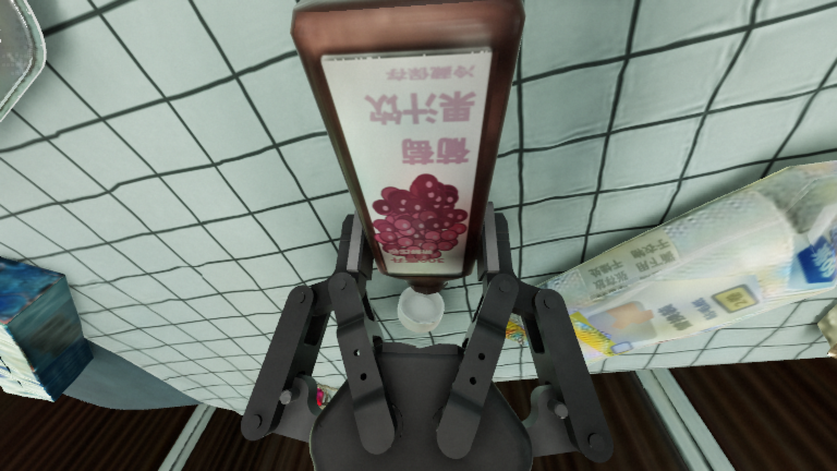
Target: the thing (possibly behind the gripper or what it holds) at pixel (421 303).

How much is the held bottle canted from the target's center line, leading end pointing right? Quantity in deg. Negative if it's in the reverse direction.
+9
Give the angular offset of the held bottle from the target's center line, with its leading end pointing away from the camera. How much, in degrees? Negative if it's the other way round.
+16
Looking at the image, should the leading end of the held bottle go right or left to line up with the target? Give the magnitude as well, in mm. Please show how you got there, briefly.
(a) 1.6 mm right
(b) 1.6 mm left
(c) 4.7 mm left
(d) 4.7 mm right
Leading end at (427, 274), target at (421, 303)
Gap along the axis ≈ 39.0 mm
Pushed straight in, it lands at (418, 306)
Its miss has a component of 2.0 px left
Scale that way ≈ 1.25 px/mm
Offset = 2.0 / 1.25 = 1.6 mm
Final answer: a
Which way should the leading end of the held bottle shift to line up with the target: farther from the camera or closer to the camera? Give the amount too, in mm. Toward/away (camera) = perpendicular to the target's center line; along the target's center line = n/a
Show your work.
Leading end at (427, 274), target at (421, 303)
Gap along the axis ≈ 39.0 mm
Pushed straight in, it lands at (418, 306)
Its miss has a component of 4.0 px closer to the camera
Scale that way ≈ 1.03 px/mm
Offset = 4.0 / 1.03 = 3.9 mm
Final answer: 3.9 mm farther
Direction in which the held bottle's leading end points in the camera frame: [0.06, 0.60, 0.80]
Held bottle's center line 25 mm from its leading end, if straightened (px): (434, 248)
